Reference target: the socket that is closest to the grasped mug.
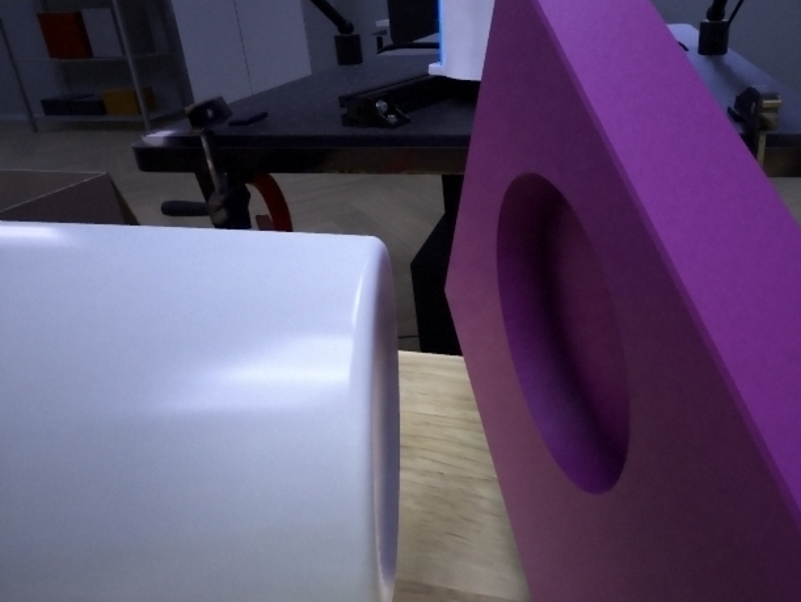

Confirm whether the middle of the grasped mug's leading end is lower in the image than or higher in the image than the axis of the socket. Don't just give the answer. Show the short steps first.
Leading end at (392, 417), socket at (547, 328)
Gap along the axis ≈ 38.4 mm
Pushed straight in, it lands at (575, 370)
Its miss has a component of 46.7 px down in the image
Scale that way ≈ 4.7 px/mm
Offset = 46.7 / 4.7 = 9.9 mm
Answer: Lower
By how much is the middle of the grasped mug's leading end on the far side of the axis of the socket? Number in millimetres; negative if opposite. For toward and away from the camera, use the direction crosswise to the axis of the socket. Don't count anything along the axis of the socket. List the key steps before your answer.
Leading end at (392, 417), socket at (547, 328)
Gap along the axis ≈ 38.4 mm
Pushed straight in, it lands at (575, 370)
Its miss has a component of 17.1 px closer to the camera
Scale that way ≈ 1.58 px/mm
Offset = 17.1 / 1.58 = 10.8 mm
Answer: -10.8
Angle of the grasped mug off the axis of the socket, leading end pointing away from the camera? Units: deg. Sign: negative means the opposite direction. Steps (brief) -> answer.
If it were straight, the grasped mug would be seen about 86° from end-on
It's seen about 95° from end-on
Its back end leans 95 - 86 = 9° farther from the camera, so its leading end points closer to the camera
Answer: -9
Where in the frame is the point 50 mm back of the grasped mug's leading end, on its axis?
(111, 434)
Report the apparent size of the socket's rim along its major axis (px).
329 px
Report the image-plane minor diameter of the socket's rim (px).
111 px
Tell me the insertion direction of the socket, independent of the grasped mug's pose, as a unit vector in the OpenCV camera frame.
[0.94, -0.16, 0.30]
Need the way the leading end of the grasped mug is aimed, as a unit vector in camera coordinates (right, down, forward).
[0.99, -0.03, 0.10]
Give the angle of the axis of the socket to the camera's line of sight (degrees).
71°
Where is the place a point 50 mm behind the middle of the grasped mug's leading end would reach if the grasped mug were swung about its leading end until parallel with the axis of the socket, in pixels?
(89, 494)
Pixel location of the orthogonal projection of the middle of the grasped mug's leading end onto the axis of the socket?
(379, 367)
